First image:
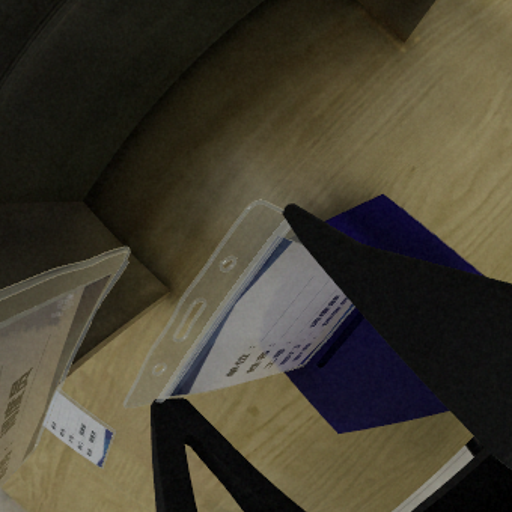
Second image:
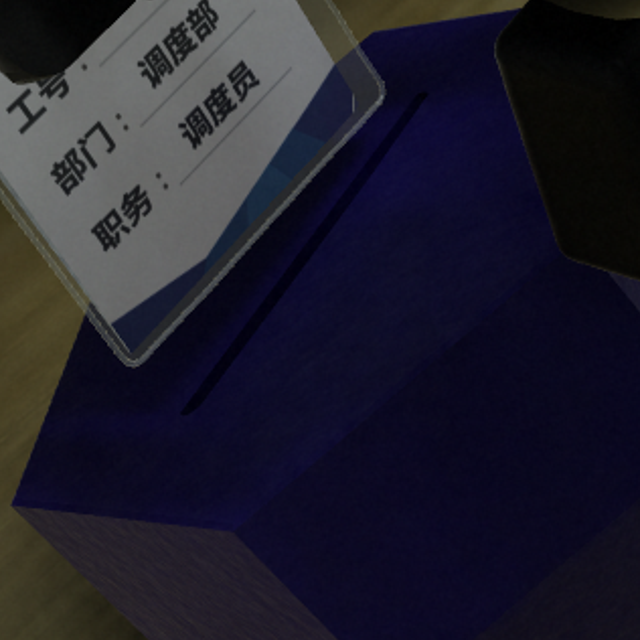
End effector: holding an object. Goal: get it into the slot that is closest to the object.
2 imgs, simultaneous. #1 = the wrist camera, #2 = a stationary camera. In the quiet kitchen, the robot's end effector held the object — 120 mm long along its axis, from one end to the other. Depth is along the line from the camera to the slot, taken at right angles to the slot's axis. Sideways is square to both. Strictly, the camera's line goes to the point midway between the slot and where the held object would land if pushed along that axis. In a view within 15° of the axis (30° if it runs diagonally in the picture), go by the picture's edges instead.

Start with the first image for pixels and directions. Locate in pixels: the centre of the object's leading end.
[345, 318]

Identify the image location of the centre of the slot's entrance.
[358, 318]

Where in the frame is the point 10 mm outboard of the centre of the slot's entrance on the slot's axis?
[350, 319]

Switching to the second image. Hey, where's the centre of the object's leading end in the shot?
[267, 230]

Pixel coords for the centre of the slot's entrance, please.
[310, 247]

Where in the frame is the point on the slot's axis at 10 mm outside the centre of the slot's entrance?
[276, 208]

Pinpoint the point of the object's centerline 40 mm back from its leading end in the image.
[147, 53]

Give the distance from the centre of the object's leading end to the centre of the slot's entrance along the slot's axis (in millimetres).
7.1 mm

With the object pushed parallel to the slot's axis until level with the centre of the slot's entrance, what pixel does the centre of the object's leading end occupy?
[291, 258]

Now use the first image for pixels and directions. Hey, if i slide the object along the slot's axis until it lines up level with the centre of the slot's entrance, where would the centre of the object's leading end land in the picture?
[351, 317]

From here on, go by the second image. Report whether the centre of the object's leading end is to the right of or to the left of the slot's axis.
Left

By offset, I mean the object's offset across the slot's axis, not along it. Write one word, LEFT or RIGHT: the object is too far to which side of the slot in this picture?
LEFT

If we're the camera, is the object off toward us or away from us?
away from us

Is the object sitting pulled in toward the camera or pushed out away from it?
Pushed out away from the camera, 2.1 mm.

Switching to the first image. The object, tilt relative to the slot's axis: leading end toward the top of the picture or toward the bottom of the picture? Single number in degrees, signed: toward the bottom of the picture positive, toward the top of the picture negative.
1
